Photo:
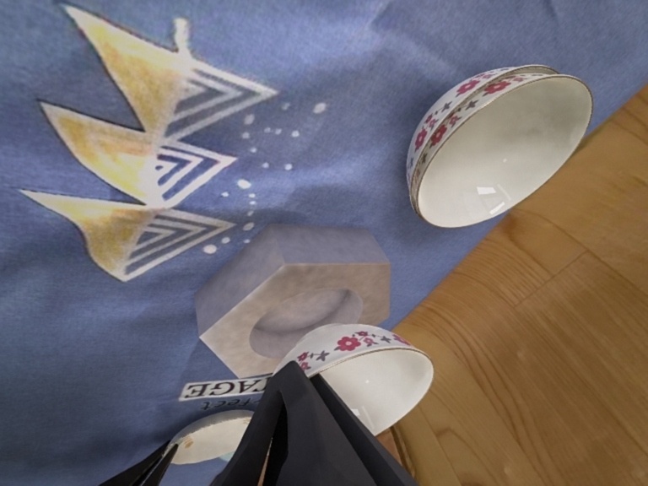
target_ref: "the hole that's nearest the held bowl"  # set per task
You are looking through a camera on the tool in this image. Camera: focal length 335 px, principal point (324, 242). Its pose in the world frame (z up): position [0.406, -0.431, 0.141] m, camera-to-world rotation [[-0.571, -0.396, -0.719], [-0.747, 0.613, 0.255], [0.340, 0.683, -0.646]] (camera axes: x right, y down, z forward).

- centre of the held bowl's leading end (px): (324, 346)
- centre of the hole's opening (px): (308, 326)
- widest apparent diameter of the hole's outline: 120 px
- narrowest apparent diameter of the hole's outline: 59 px
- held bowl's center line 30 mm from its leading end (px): (344, 395)
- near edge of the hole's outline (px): (296, 295)
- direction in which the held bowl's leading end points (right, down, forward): [-0.33, -0.58, 0.74]
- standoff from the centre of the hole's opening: 33.4 mm
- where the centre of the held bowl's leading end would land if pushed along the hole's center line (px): (306, 299)

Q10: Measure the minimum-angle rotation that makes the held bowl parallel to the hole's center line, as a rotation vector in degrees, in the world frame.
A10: [-5, -7, 0]

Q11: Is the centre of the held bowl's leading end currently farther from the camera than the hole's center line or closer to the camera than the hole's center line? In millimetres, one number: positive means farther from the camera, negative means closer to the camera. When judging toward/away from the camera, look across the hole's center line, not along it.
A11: -32.5

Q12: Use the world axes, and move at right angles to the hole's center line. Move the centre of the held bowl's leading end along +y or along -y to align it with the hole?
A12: +y

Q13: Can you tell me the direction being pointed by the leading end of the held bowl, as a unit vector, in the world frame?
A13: [-0.12, 0.08, -0.99]

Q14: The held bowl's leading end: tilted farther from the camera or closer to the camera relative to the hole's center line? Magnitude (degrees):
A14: farther, 8 deg

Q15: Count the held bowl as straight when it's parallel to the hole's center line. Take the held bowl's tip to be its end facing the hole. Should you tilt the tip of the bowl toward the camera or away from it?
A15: toward

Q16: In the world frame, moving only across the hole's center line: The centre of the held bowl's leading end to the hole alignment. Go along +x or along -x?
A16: -x
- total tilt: 8 deg
